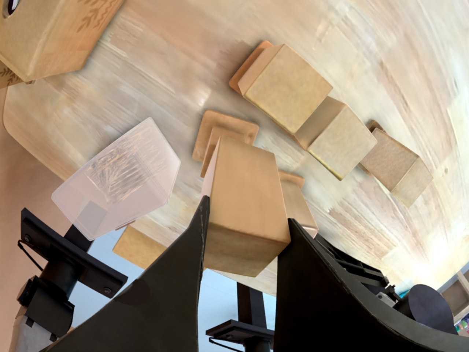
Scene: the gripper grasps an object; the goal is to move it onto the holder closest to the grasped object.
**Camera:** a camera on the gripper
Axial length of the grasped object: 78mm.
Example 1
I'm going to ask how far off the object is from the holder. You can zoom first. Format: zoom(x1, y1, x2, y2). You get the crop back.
zoom(110, 100, 330, 320)
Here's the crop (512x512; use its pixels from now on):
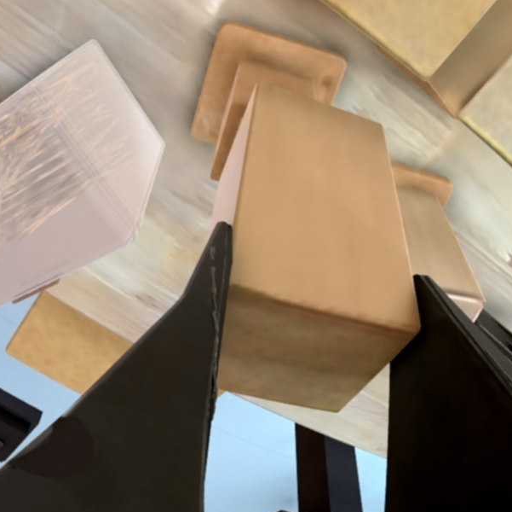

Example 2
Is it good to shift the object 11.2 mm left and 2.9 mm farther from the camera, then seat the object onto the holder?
No. Swing the object's tail end 3 degrees right and 9 degrees closer to the camera, pivoting on its leading end. Turn it 3 degrees counterclockwise, as seen from its tail end. Then make that move, and guide it straight on.

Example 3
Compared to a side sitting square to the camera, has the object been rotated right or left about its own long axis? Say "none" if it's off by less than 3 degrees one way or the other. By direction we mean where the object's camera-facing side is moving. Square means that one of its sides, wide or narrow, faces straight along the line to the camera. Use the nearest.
right

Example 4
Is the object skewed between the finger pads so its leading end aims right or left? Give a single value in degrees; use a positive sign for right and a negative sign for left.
-1

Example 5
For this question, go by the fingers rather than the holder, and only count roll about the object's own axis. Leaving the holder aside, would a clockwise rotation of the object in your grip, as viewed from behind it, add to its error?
Yes

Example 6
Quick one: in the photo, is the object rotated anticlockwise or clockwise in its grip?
It's rotated clockwise in its grip.

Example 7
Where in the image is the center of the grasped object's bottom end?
(297, 154)

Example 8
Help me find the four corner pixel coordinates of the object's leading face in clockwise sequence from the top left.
(257, 79), (384, 123), (331, 216), (218, 182)

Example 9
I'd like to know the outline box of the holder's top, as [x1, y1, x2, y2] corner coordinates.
[208, 100, 323, 202]

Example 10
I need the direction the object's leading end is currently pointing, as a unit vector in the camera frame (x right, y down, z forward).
[0.03, -0.62, 0.79]

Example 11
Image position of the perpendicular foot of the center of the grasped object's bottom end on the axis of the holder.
(264, 162)
